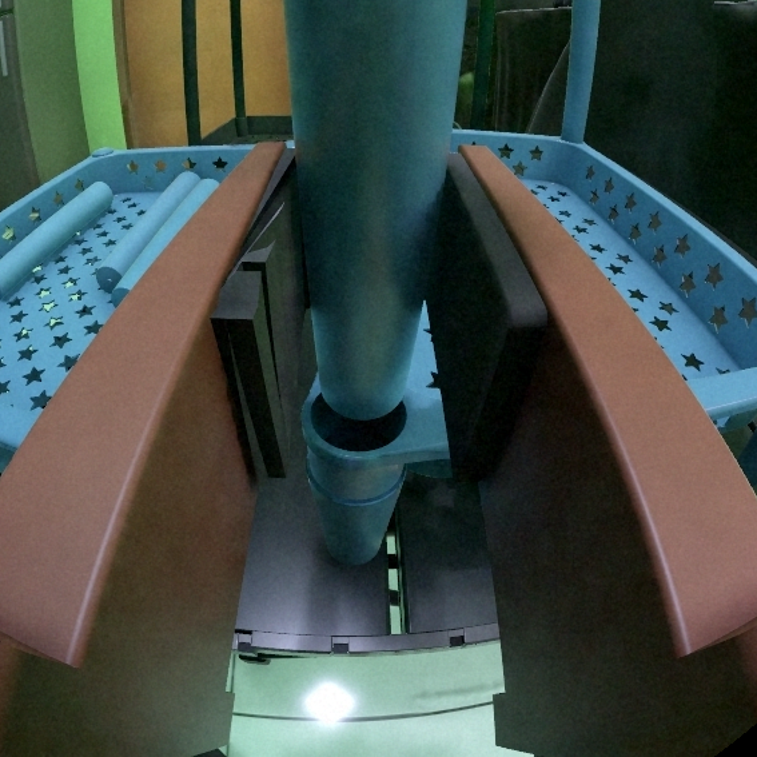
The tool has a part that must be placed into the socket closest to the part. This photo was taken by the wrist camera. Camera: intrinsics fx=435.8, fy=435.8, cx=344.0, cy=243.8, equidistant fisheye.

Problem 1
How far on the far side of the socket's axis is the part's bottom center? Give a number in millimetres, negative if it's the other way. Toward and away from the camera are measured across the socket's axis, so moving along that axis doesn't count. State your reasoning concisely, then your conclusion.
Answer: Bottom at x=362, y=386, socket at x=358, y=412
Gap along the axis ≈ 2.7 mm
Pushed straight in, it lands at x=362, y=394
Its miss has a component of 18.1 px farther from the camera
Scale that way ≈ 3.55 px/mm
Offset = 18.1 / 3.55 = 5.1 mm
Answer: 5.1
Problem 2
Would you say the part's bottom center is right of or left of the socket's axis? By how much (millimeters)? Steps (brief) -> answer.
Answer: Bottom at x=362, y=386, socket at x=358, y=412
Gap along the axis ≈ 2.7 mm
Pushed straight in, it lands at x=362, y=394
Its miss has a component of 3.1 px right
Scale that way ≈ 4.84 px/mm
Offset = 3.1 / 4.84 = 0.6 mm
Answer: 0.6 mm right
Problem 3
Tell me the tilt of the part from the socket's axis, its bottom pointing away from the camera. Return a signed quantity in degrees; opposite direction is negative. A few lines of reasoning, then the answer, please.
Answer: If it were straight, the part would be seen about 44° from end-on
It's seen about 33° from end-on
Its upper end leans 44 - 33 = 11° closer to the camera, so its bottom points farther from the camera
Answer: 11
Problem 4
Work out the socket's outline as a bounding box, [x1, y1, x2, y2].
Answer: [310, 379, 406, 450]
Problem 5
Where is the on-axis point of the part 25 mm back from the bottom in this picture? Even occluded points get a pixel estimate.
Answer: x=366, y=303
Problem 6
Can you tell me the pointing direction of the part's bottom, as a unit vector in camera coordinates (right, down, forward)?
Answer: [0.01, 0.78, 0.62]
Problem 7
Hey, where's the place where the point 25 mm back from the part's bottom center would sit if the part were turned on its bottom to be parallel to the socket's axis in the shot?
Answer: x=366, y=285
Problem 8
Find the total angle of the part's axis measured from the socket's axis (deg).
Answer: 11
